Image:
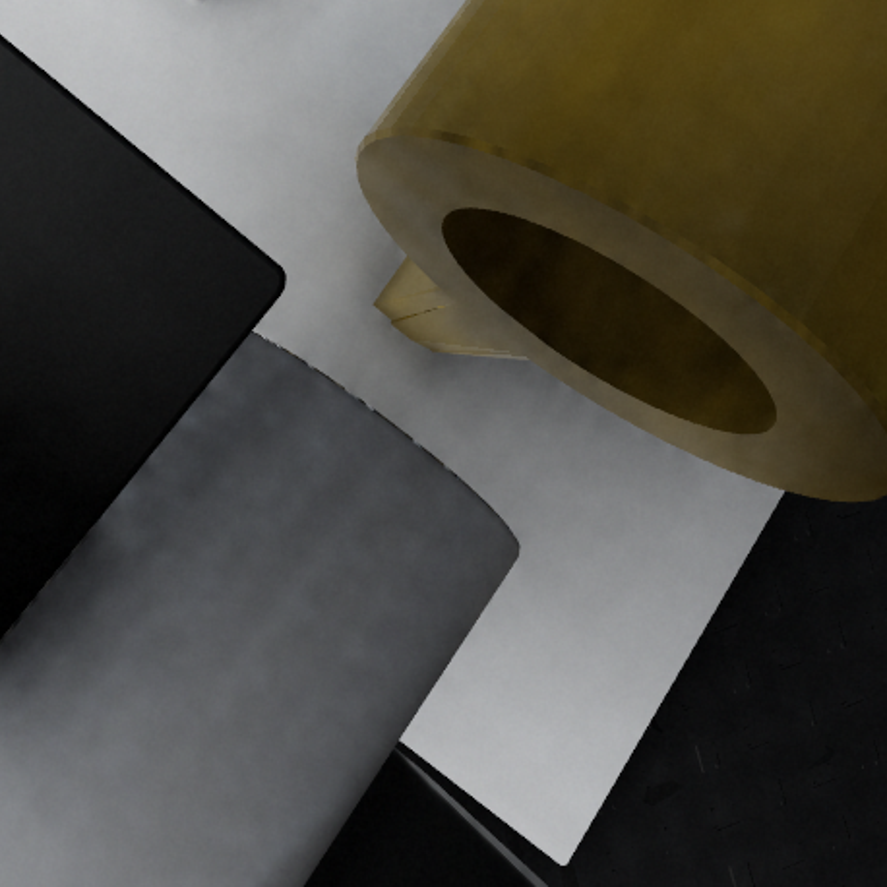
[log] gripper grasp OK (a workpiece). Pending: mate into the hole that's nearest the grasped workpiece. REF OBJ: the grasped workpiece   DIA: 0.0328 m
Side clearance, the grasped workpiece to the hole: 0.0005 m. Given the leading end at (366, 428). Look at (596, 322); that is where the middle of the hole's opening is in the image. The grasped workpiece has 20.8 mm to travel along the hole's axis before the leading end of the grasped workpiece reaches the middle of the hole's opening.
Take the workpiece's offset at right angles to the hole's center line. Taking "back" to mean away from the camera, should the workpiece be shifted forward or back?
back
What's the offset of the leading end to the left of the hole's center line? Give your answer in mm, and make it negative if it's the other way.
11.6
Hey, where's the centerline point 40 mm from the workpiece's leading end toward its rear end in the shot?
(82, 829)
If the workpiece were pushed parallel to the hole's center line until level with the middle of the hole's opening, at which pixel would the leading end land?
(493, 245)
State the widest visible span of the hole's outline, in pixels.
390 px
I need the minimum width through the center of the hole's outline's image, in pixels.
108 px
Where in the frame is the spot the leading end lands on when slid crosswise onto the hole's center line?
(474, 510)
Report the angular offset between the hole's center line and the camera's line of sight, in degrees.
73°
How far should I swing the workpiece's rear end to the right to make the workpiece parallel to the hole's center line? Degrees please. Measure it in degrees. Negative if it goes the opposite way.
1
